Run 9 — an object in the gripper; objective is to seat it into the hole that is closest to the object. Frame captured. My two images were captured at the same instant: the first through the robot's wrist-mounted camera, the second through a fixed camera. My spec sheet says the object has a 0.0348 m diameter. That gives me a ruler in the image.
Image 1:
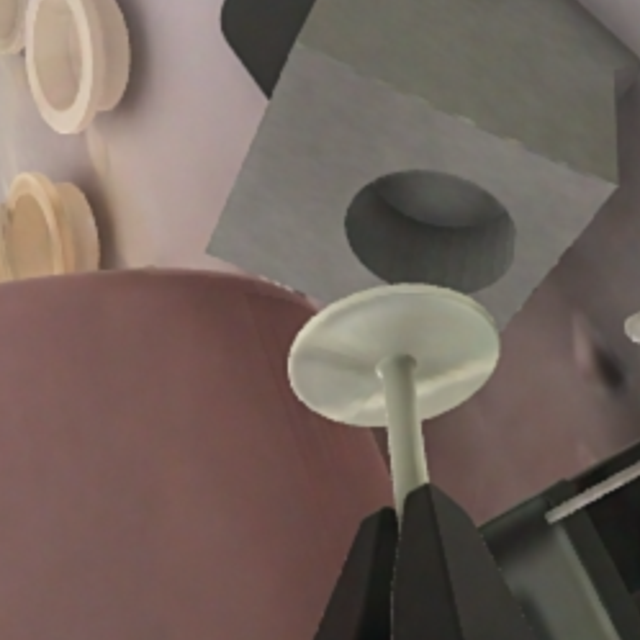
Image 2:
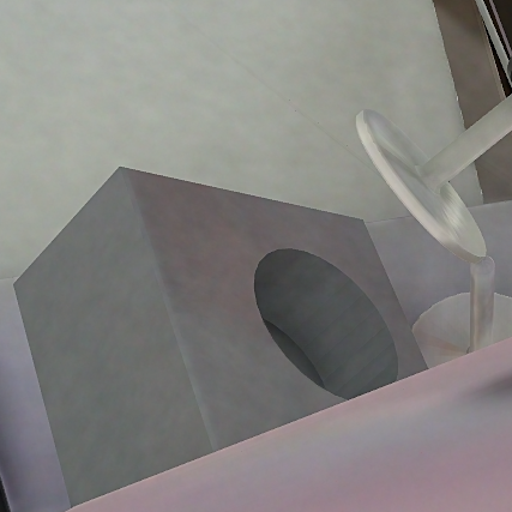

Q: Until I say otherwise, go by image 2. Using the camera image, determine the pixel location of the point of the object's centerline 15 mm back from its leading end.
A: [479, 138]

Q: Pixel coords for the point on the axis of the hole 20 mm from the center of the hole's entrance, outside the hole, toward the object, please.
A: [393, 263]

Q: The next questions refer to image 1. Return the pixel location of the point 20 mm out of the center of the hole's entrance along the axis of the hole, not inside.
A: [414, 315]

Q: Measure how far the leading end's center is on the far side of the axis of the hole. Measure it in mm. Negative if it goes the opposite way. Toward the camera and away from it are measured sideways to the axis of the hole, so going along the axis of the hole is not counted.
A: -7

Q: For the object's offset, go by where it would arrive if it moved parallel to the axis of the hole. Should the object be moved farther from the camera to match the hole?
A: Yes

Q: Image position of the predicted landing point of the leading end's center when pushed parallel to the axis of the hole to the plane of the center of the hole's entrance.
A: [426, 210]

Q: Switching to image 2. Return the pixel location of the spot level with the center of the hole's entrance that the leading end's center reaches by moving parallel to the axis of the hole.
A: [303, 294]

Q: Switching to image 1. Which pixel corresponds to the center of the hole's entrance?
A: [430, 236]

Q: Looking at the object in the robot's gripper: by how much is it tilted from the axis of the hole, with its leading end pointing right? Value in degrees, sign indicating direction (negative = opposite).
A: -16

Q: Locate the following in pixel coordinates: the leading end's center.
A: [394, 353]

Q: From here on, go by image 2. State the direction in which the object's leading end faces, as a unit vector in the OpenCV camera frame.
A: [-0.73, 0.63, 0.25]

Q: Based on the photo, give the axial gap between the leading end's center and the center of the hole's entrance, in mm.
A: 34

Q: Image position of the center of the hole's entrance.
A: [327, 323]

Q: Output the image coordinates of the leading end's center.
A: [416, 188]

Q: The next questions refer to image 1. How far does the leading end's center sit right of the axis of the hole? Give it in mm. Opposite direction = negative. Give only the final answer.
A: -2

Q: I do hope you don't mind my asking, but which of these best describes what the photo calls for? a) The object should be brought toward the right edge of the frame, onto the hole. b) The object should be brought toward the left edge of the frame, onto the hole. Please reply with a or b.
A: a

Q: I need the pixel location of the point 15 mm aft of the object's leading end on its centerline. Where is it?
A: [405, 436]
